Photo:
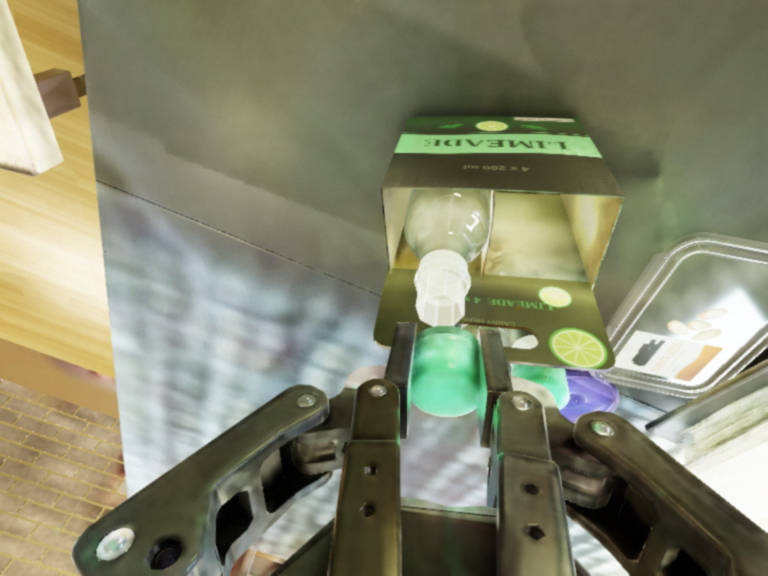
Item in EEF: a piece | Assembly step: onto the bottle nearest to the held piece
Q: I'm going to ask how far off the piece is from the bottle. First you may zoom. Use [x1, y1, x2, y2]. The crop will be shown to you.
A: [350, 210, 570, 430]
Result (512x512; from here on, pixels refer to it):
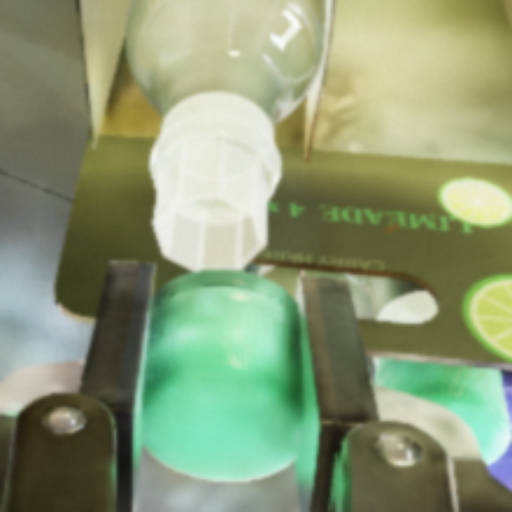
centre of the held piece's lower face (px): (223,325)
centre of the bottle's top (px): (209,235)
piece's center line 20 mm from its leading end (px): (219,428)
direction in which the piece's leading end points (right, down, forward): [0.15, -0.62, 0.77]
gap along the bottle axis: 26.8 mm
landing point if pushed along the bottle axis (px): (230,213)
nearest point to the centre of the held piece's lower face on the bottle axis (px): (201,346)
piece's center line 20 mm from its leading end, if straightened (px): (218,430)

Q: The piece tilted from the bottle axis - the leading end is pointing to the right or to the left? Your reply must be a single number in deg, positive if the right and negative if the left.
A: -1

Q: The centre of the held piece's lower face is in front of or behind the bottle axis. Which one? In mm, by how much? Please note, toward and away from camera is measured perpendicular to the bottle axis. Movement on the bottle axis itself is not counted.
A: in front, 5.6 mm

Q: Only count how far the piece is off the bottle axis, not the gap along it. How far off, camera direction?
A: 5.6 mm too close to the camera.

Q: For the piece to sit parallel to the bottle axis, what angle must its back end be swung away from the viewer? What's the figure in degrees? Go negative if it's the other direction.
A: 1
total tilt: 1 degree
